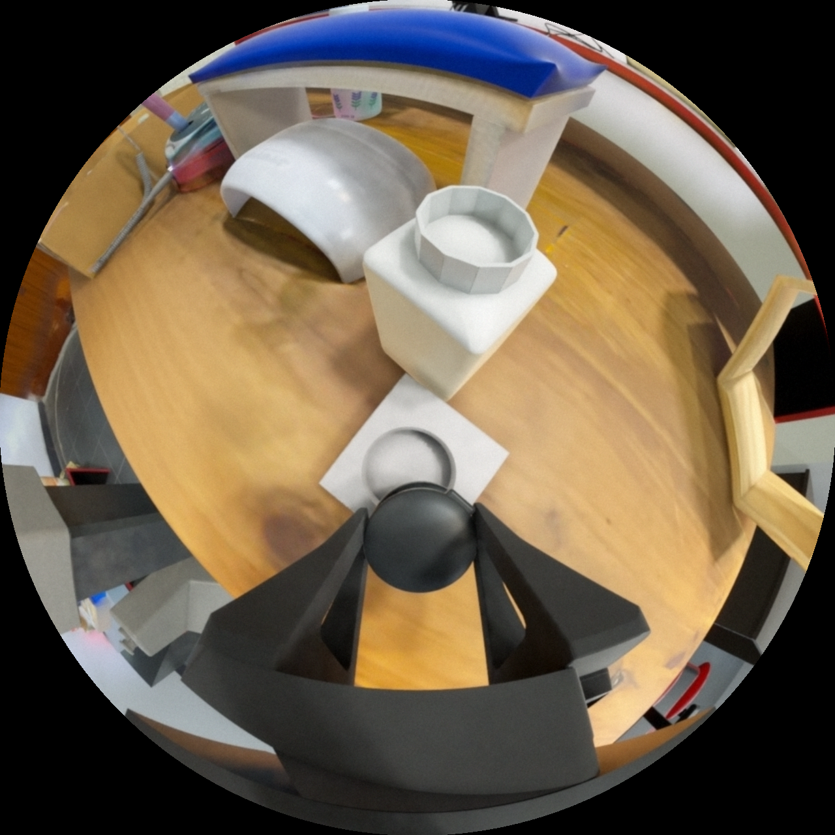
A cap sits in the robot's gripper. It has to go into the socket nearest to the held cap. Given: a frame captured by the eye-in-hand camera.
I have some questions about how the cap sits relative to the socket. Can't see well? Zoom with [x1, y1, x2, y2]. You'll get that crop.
[240, 360, 580, 700]
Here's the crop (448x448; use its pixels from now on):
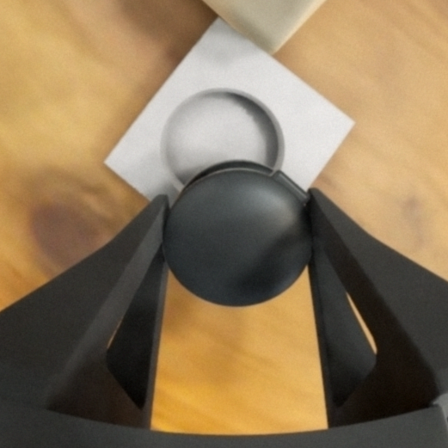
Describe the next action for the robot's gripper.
Shift the cap 5.4 mm left and 25.2 mm up in the image. Then push it straight in.
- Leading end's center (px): (237, 217)
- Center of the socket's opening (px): (222, 148)
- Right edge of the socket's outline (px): (285, 148)
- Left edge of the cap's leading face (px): (175, 217)
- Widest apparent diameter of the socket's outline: 125 px
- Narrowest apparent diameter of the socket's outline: 120 px
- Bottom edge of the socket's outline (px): (222, 210)
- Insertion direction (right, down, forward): [-0.04, 0.13, 0.99]
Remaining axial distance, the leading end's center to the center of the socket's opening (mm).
Hard to tell when looking along the axis: probably 2 to 17 mm. A side view would help.
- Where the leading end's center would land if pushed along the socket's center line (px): (237, 215)
